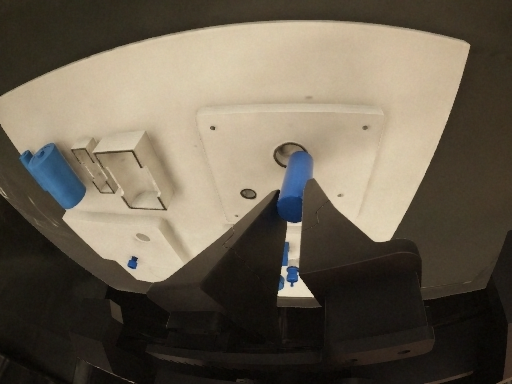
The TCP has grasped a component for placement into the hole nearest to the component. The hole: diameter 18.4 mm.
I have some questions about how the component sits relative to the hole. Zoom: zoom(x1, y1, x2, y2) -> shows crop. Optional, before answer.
zoom(230, 120, 380, 270)
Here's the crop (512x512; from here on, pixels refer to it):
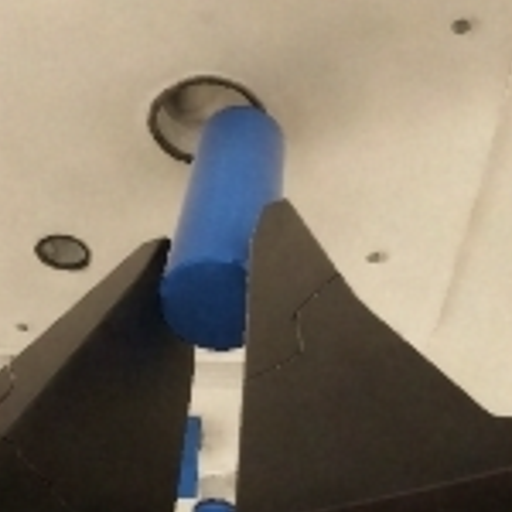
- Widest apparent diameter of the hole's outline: 100 px
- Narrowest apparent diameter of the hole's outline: 75 px
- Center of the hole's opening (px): [207, 122]
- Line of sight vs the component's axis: 26 deg
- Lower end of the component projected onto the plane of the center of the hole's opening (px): [241, 124]
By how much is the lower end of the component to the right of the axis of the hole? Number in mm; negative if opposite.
6.3
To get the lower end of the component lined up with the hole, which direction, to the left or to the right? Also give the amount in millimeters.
Left, 6.3 mm
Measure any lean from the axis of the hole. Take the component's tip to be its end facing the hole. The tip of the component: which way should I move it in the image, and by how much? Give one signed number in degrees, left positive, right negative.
5°
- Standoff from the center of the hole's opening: 5.6 mm
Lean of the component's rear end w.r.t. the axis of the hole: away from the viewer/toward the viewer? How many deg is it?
Toward, 17 deg
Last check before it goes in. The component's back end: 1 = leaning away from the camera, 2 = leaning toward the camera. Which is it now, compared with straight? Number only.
2
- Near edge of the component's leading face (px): [243, 104]
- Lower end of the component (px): [241, 144]
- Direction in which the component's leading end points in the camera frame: [0.21, -0.53, 0.82]
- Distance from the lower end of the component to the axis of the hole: 6.3 mm
